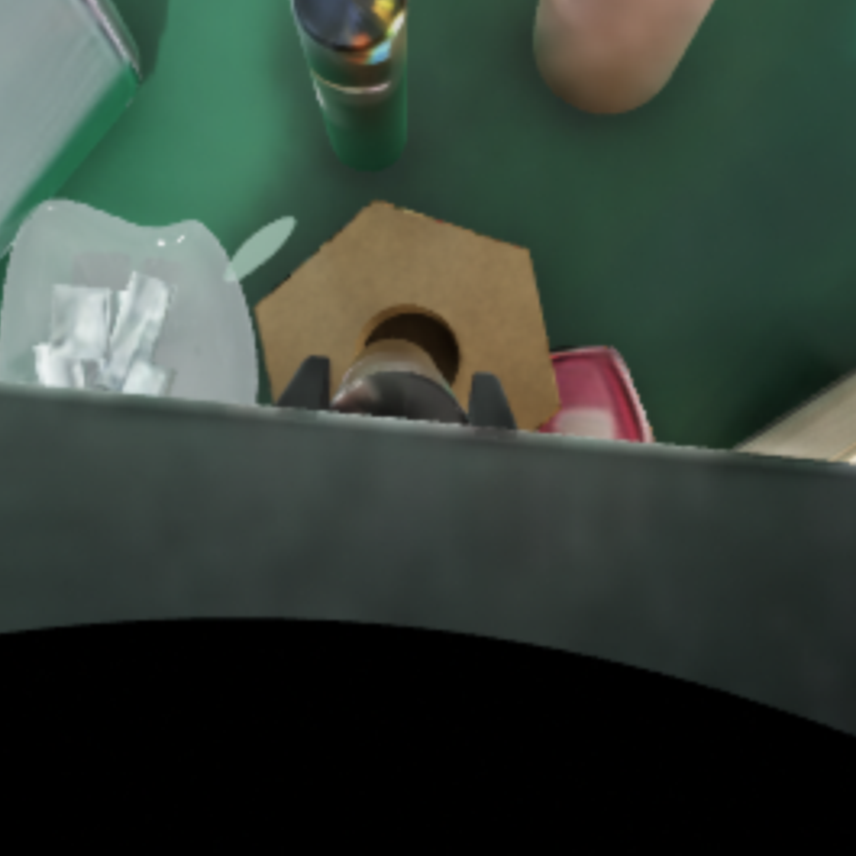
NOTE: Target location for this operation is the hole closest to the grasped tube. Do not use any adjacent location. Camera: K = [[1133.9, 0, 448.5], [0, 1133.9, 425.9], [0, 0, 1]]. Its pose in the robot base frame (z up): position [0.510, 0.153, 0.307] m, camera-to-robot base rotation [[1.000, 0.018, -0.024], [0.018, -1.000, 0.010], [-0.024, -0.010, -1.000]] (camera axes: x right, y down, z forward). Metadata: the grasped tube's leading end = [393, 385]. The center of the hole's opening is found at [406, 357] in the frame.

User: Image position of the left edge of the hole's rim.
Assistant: [353, 357]
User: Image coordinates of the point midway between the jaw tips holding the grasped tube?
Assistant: [399, 392]
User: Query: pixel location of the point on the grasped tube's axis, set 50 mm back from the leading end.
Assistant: [394, 409]
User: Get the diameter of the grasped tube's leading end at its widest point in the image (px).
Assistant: 94 px
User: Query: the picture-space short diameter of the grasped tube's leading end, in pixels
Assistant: 92 px
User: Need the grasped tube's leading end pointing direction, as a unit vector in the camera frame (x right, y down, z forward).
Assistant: [-0.05, -0.12, 0.99]
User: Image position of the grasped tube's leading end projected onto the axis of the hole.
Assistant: [402, 352]
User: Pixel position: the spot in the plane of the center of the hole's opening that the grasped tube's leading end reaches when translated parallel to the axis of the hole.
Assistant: [397, 388]
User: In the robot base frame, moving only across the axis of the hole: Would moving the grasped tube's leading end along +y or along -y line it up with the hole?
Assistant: +y
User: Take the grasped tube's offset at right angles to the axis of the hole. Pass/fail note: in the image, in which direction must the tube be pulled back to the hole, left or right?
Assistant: Right
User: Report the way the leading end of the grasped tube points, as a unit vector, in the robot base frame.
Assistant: [-0.08, 0.13, -0.99]
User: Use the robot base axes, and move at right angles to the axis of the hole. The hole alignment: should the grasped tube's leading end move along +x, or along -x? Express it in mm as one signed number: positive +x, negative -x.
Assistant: 1.9
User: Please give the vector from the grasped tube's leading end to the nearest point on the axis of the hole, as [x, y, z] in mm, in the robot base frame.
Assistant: [1.9, 6.9, 0.0]
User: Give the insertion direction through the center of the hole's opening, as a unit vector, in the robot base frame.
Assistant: [0.00, 0.00, -1.00]
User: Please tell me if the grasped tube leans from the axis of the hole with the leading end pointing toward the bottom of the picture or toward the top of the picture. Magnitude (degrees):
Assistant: Up, 7°
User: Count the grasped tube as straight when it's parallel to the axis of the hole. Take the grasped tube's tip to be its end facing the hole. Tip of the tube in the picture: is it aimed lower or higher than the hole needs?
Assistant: higher
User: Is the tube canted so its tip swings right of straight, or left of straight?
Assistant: Left
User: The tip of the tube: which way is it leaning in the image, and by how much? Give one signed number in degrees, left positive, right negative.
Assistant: 4°
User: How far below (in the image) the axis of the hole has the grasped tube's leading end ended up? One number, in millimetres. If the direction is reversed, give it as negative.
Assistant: 6.8
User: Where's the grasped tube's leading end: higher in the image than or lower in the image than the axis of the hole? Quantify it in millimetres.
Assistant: Lower, 6.8 mm
